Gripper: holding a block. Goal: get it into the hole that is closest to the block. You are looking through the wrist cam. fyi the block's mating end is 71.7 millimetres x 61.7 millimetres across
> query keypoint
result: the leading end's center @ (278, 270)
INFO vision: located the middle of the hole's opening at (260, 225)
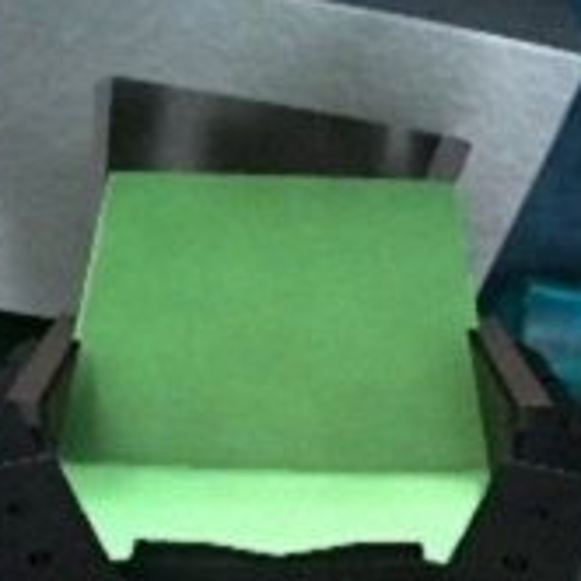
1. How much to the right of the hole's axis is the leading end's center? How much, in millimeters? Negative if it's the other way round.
4.7

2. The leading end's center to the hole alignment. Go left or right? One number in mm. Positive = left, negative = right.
4.7

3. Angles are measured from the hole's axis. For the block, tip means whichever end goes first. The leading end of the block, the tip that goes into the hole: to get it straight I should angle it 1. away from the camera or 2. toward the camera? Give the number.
1

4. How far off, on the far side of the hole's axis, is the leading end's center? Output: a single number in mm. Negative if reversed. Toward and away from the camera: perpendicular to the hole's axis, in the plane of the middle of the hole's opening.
10.4

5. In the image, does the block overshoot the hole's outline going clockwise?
No.

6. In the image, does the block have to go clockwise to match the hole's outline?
Yes.

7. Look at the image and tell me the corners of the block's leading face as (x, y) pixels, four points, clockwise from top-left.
(105, 165), (455, 178), (416, 352), (140, 340)

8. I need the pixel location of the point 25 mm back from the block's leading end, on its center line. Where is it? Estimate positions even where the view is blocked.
(272, 361)

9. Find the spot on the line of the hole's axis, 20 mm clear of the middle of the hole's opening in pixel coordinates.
(254, 294)

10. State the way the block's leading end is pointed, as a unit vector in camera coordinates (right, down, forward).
[0.04, -0.72, 0.70]

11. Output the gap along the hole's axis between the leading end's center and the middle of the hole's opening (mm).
3.5

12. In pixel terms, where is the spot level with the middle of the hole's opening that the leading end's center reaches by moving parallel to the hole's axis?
(279, 258)

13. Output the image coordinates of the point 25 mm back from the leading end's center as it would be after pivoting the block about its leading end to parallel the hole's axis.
(272, 359)

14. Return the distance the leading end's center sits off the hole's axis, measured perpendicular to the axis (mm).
11.4
